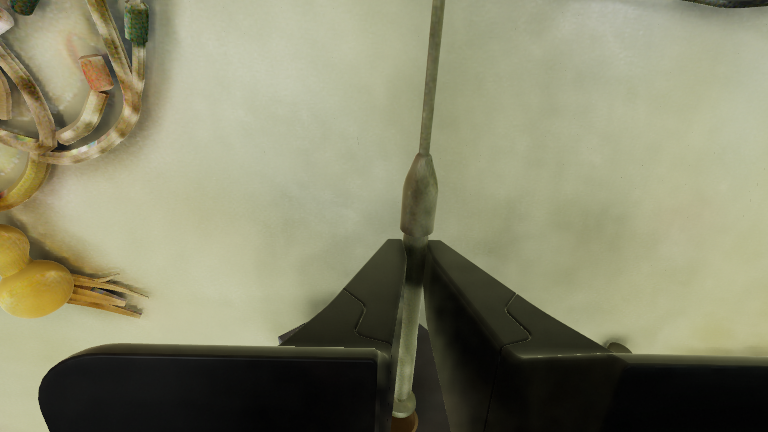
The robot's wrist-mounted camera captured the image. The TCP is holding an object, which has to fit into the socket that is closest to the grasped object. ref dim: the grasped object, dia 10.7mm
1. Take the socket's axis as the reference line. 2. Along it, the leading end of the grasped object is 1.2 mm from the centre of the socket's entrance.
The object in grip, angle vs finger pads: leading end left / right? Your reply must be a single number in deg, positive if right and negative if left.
0

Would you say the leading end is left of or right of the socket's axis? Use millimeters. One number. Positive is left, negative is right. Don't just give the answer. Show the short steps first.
Leading end at [399, 406], socket at [396, 420]
Gap along the axis ≈ 1.2 mm
Pushed straight in, it lands at [399, 408]
Its miss has a component of 3.9 px right
Scale that way ≈ 3.04 px/mm
Offset = 3.9 / 3.04 = 1.3 mm
Final answer: -1.3

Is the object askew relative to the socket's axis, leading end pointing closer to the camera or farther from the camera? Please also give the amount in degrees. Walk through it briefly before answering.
Leading end at [399, 406]
50 mm back along its center line: [410, 291]
If it were straight, that would be at [395, 285]
The difference has a component of 5.1 px closer to the camera
At about 2.31 px/mm, that's 5.1 / 2.31 = 2.2 mm
Its rear end leans asin(2.2 / 50) = 3° that way, so its leading end points farther from the camera
Final answer: farther, 3 degrees

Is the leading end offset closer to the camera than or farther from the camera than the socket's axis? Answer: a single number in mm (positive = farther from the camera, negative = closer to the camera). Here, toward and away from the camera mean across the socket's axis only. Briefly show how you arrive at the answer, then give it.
Leading end at [399, 406], socket at [396, 420]
Gap along the axis ≈ 1.2 mm
Pushed straight in, it lands at [399, 408]
Its miss has a component of 11.8 px farther from the camera
Scale that way ≈ 2.73 px/mm
Offset = 11.8 / 2.73 = 4.3 mm
Final answer: 4.3
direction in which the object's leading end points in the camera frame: [-0.04, 0.86, 0.51]
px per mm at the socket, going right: 3.1
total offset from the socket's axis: 4.5 mm
